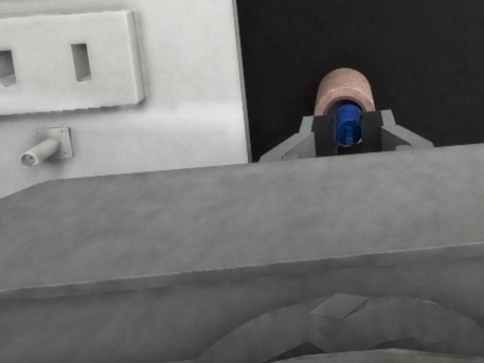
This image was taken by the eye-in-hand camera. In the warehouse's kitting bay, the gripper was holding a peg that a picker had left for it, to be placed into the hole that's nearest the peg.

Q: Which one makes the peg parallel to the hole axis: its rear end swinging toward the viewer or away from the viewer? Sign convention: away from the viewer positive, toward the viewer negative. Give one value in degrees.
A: -1
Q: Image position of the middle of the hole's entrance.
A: [344, 117]
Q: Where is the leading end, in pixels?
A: [348, 116]
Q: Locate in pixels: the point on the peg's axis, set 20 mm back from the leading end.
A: [348, 139]
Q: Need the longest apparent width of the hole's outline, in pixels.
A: 38 px
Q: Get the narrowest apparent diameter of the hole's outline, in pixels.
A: 36 px
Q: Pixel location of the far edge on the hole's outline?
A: [345, 135]
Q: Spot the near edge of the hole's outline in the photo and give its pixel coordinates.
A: [344, 99]
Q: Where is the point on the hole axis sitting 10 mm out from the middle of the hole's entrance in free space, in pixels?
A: [345, 127]
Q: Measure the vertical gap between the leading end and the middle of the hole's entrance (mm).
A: 4 mm
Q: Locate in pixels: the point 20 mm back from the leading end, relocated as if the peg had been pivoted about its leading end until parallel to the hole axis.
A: [349, 138]
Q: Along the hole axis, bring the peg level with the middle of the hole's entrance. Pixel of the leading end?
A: [348, 113]
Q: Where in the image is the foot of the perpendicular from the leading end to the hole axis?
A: [345, 120]
